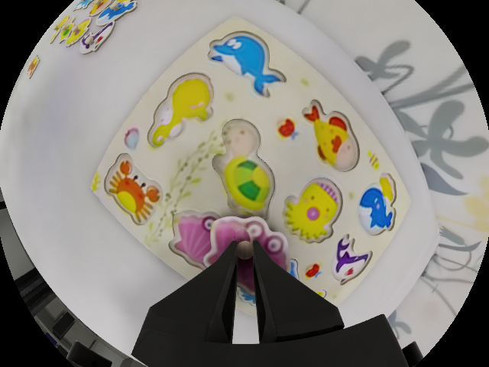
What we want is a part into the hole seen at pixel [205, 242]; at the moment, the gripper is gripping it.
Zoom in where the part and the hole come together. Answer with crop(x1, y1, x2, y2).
crop(90, 77, 380, 367)
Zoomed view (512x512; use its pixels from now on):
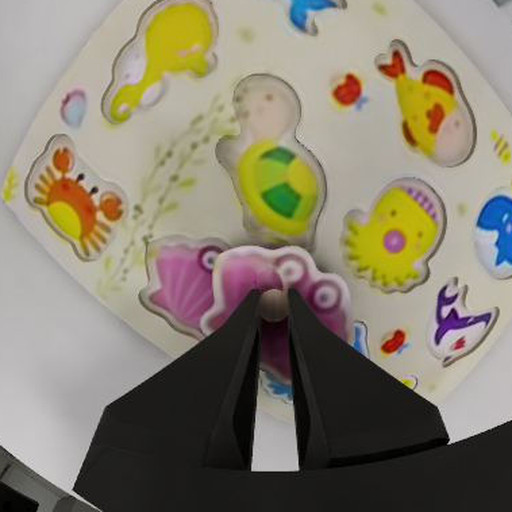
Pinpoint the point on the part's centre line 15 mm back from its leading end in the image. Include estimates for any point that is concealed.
[280, 316]
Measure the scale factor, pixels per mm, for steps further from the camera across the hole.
1.9
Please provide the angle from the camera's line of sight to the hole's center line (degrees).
27 deg
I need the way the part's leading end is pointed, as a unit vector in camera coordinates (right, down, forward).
[-0.01, 0.26, 0.96]
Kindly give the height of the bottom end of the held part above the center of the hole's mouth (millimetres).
19.7 mm
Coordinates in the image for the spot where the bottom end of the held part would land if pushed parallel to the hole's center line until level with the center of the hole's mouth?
[274, 290]
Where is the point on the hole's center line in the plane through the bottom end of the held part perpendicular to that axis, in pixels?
[196, 312]
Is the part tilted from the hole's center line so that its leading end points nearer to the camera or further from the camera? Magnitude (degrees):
Further, 21 deg
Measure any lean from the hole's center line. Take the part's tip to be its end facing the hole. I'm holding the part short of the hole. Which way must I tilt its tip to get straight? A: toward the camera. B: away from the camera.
A
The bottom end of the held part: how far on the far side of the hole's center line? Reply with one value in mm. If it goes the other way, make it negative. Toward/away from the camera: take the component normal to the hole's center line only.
-3.6
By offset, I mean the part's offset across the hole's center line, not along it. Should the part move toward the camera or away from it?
away
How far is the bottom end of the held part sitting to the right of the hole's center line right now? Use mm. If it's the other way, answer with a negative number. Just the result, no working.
33.0
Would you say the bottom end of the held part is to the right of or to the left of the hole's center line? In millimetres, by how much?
Right, 33.0 mm
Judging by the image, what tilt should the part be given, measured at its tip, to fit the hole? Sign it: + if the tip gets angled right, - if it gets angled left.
-6°
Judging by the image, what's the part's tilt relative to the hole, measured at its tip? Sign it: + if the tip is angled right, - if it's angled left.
6°
